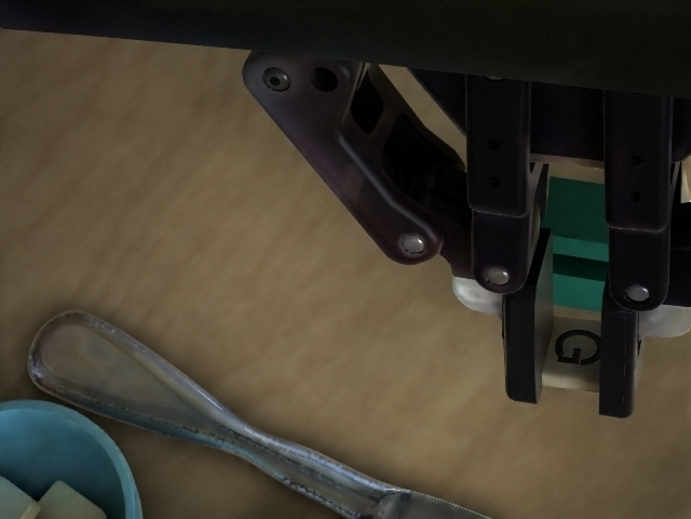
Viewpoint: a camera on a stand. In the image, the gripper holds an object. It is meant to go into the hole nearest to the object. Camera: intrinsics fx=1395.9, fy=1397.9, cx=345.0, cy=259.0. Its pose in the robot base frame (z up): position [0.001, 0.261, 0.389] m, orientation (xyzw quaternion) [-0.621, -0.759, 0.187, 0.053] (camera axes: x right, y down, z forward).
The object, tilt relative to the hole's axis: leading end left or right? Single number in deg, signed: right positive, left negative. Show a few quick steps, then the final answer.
Leading end at (585, 323)
10 mm back along its center line: (579, 355)
If it were straight, that would be at (579, 352)
The difference has a component of 0.7 px right
At about 4.27 px/mm, that's 0.7 / 4.27 = 0.2 mm
Its rear end leans asin(0.2 / 10) = 1° that way, so its leading end points left
Answer: -1
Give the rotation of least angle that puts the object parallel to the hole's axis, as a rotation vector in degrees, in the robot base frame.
[0, -6, -1]
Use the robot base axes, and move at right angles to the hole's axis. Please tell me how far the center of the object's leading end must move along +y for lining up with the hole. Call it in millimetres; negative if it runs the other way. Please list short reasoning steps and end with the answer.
Move right ≈ -2.4 mm, along [0.03, 1.00, -0.06]
Move farther from the camera ≈ 6.7 mm, along [0.46, -0.07, -0.89]
y: -2.4 × 1.0 + 6.7 × -0.07 = -2.9 mm
Answer: -2.9
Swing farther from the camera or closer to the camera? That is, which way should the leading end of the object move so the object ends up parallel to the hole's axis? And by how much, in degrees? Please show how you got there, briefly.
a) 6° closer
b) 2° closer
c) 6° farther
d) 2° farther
If it were straight, the object would be seen about 45° from end-on
It's seen about 51° from end-on
Its rear end leans 51 - 45 = 6° farther from the camera, so its leading end points closer to the camera
Answer: c
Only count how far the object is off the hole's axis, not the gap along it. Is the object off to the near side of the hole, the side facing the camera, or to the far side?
near
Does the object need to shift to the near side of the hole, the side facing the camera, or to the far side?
far
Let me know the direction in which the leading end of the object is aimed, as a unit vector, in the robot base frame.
[-0.93, -0.01, -0.36]
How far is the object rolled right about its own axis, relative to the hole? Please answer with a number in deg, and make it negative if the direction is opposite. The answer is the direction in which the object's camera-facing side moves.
-4
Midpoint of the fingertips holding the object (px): (574, 380)
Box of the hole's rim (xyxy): [545, 252, 629, 285]
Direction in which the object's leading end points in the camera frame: [0.25, -0.74, 0.63]
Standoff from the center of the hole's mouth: 26.3 mm
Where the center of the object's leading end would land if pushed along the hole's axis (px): (600, 251)
